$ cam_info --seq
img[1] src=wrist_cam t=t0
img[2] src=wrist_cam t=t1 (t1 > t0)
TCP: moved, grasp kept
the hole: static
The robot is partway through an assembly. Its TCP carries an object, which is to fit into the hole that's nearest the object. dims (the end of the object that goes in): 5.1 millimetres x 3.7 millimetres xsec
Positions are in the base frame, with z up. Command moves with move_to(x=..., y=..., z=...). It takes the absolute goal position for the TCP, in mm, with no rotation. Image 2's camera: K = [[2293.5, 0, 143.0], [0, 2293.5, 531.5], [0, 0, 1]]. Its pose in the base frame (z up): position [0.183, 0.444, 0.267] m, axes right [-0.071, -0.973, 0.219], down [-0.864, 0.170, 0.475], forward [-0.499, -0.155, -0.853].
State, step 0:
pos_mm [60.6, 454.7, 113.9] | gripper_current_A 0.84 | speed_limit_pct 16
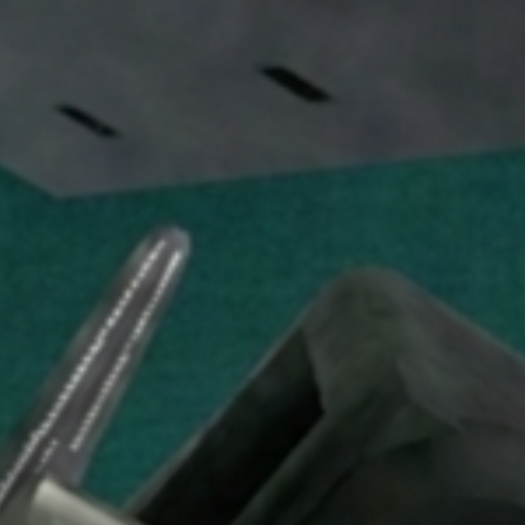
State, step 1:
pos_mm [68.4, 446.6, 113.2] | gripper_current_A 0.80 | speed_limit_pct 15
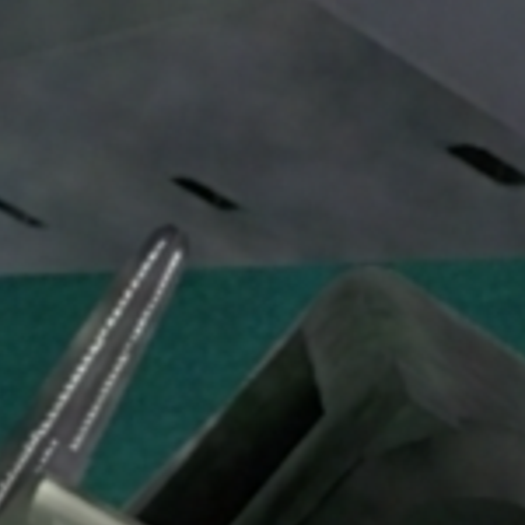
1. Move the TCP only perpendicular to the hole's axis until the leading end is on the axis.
move_to(x=69.1, y=446.0, z=115.1)
